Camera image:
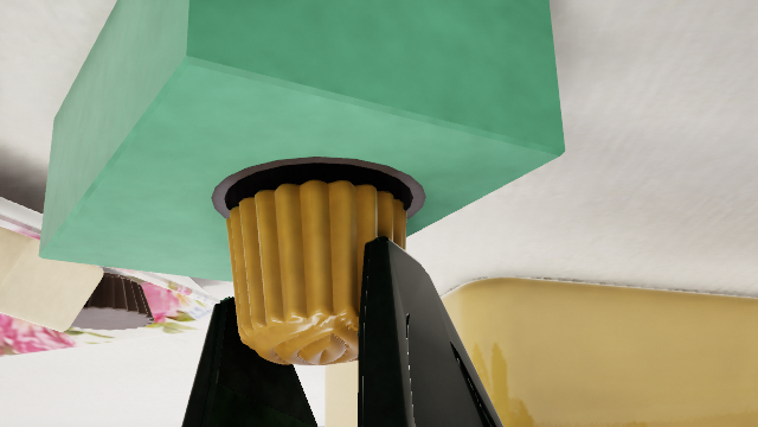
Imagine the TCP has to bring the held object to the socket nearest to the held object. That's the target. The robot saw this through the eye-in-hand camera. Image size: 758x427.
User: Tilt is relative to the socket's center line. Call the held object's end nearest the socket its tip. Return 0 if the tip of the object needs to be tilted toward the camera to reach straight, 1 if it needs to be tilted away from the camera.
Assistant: 0
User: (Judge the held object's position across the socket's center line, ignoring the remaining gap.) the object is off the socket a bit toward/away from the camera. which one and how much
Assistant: away, 2 mm
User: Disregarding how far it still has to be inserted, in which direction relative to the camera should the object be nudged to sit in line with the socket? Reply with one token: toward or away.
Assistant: toward
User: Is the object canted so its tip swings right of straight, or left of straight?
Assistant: Left
